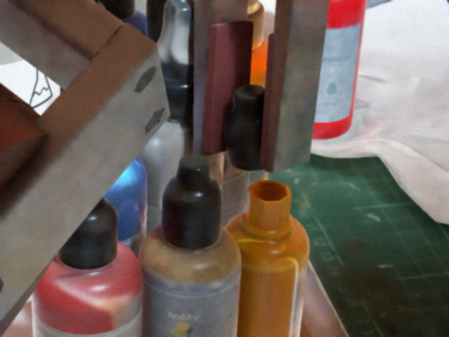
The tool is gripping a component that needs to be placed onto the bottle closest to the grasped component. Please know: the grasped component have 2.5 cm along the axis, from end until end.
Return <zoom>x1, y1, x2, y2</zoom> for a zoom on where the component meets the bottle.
<zoom>180, 50, 340, 210</zoom>
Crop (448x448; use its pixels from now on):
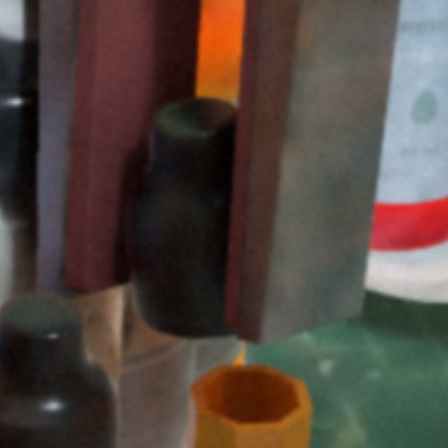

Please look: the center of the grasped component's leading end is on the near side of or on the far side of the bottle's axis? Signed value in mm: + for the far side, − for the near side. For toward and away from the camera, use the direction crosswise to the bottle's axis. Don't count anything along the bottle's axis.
3

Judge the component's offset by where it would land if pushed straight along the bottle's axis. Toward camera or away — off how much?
3 mm away from the camera.

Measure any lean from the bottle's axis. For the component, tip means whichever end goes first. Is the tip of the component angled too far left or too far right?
Too far right

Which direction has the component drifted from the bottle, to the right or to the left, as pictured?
It has drifted to the left.

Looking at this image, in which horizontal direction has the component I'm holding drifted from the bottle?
To the left.

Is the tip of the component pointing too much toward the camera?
Yes

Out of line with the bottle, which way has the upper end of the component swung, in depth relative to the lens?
Away from the lens
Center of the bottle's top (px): (250, 396)
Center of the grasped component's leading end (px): (214, 300)
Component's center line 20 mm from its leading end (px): (197, 150)
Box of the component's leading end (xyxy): [134, 262, 295, 341]
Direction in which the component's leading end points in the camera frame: [0.11, 0.87, 0.48]
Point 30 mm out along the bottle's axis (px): (269, 179)
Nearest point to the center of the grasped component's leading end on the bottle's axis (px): (257, 317)
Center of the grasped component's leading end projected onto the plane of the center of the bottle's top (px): (208, 379)
